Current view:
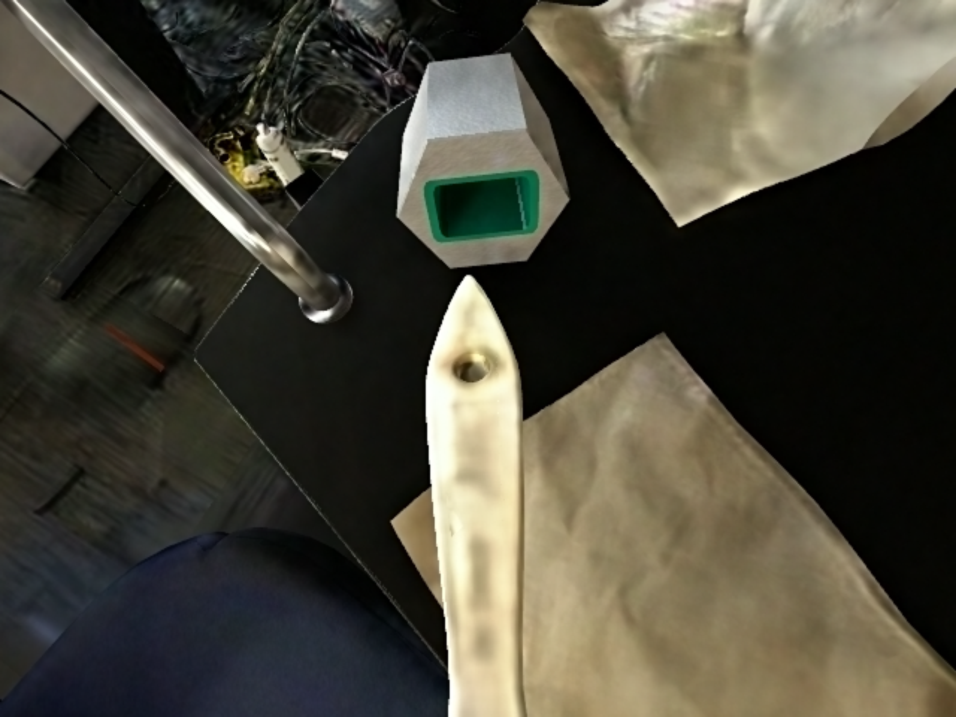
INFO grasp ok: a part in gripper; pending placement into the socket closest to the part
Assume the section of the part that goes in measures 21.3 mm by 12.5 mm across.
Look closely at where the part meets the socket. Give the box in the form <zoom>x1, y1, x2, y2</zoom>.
<zoom>130, 70, 720, 660</zoom>
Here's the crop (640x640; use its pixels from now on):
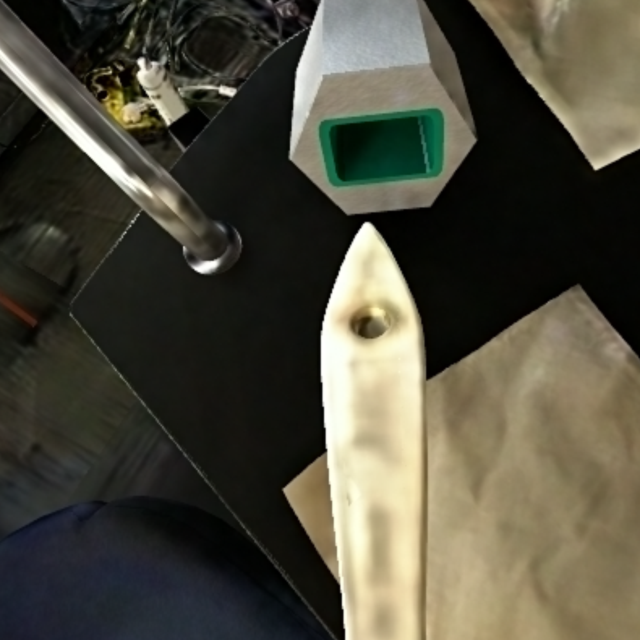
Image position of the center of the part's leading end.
[369, 237]
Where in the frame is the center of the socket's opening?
[383, 150]
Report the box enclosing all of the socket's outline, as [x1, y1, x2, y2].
[327, 114, 434, 182]
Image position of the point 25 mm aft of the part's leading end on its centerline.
[373, 321]
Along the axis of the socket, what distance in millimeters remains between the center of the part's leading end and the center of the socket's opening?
21.6 mm
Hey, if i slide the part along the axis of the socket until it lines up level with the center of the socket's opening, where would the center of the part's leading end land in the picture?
[366, 180]
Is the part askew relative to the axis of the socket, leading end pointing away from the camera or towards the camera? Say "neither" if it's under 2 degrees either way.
neither
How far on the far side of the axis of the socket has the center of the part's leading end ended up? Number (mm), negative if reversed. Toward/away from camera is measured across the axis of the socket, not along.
9.4
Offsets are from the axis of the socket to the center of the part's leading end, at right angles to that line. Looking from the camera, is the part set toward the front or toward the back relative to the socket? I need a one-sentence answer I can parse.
It is set toward the back.
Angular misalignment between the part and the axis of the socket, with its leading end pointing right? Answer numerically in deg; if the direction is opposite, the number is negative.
0
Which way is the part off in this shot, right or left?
It's off to the left.
